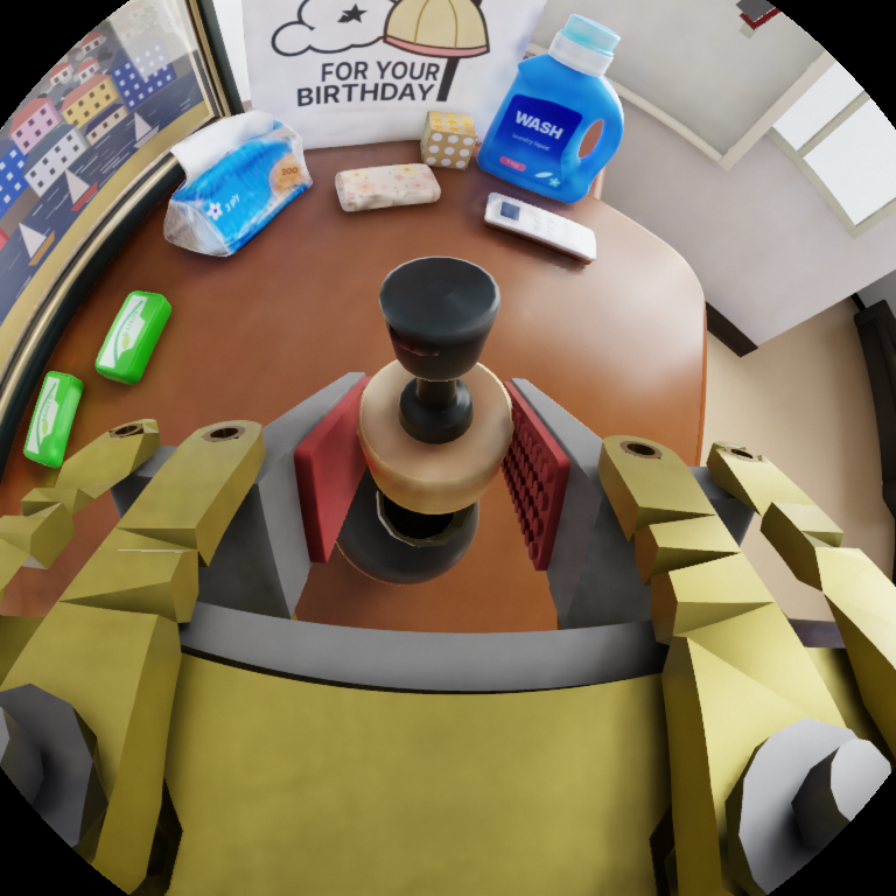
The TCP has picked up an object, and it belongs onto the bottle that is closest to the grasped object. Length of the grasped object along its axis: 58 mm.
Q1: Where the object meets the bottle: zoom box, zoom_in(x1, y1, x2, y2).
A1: zoom_in(290, 180, 720, 610)
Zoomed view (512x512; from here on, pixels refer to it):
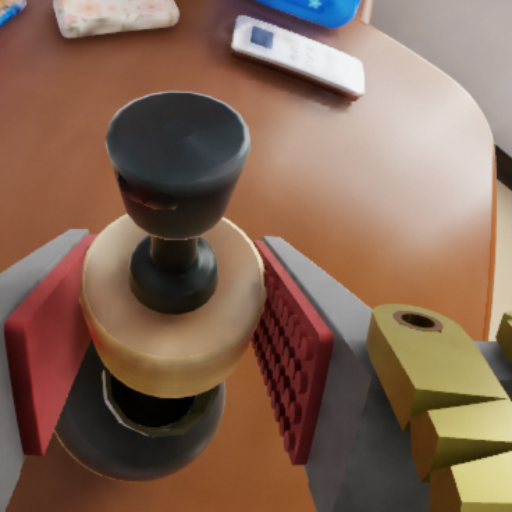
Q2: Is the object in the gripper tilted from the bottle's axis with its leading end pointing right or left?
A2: Right
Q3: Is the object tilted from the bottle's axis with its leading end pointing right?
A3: Yes
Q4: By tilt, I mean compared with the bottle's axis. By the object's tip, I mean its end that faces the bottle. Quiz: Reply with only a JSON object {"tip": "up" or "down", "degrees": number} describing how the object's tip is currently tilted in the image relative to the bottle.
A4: {"tip": "down", "degrees": 14}
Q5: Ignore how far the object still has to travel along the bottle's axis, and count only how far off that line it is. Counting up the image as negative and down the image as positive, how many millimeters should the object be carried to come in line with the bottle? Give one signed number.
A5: +11.6 mm
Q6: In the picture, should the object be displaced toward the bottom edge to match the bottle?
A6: Yes
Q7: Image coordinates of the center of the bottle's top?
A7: (162, 379)
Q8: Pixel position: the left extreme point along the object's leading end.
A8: (92, 325)
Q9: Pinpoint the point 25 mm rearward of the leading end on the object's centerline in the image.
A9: (173, 266)
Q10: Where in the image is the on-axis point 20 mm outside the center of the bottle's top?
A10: (177, 371)
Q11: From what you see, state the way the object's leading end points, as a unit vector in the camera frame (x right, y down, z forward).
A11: [-0.05, 0.44, 0.90]
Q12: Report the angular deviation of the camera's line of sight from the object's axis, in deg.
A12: 26
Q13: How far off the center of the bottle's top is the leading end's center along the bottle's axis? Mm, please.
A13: Hard to tell when looking along the axis: roughly 7 to 20 mm. A look from the side would help.
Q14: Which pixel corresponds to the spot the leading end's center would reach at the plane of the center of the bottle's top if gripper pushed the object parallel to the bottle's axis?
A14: (159, 336)
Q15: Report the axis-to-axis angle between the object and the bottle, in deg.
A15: 17
